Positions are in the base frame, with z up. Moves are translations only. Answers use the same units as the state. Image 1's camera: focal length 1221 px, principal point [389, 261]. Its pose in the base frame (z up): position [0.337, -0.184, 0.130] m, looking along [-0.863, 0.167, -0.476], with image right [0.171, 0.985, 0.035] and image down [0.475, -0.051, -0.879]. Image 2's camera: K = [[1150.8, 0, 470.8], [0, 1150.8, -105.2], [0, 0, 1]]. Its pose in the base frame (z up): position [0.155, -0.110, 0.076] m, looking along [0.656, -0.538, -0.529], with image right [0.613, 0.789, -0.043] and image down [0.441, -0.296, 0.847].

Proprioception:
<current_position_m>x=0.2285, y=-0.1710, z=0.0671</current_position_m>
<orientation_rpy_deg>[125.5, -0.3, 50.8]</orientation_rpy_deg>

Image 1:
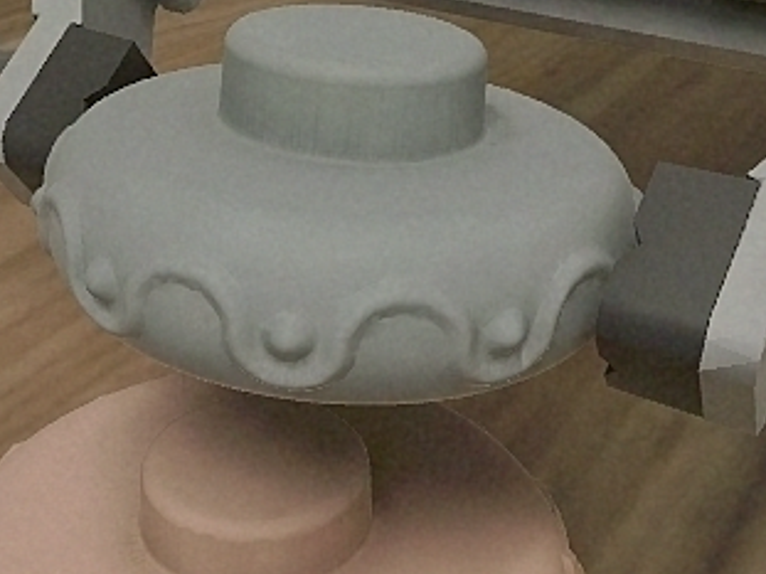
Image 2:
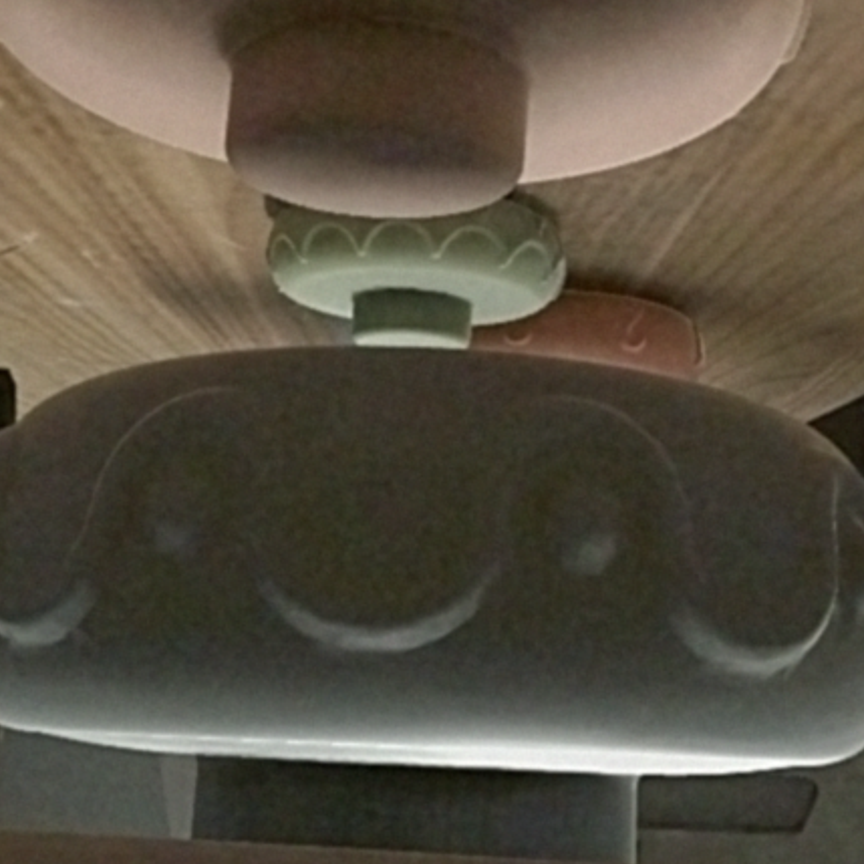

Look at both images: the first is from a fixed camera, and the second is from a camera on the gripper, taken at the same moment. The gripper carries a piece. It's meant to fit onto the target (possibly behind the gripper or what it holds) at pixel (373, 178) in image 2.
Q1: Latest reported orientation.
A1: [125.5, -0.3, 50.8]

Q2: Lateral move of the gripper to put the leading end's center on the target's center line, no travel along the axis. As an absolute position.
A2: x=0.2298, y=-0.1805, z=0.0671

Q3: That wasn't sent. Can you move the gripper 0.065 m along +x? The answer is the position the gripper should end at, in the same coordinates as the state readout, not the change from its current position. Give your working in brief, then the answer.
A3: Now at x=0.2285, y=-0.1710, z=0.0671
Move by x=0.0650, y=0.0000, z=0.0000
x: 0.2285 + 0.0650 = 0.2935
y: -0.1710 + 0.0000 = -0.1710
z: 0.0671 + 0.0000 = 0.0671
=> x=0.2935, y=-0.1710, z=0.0671
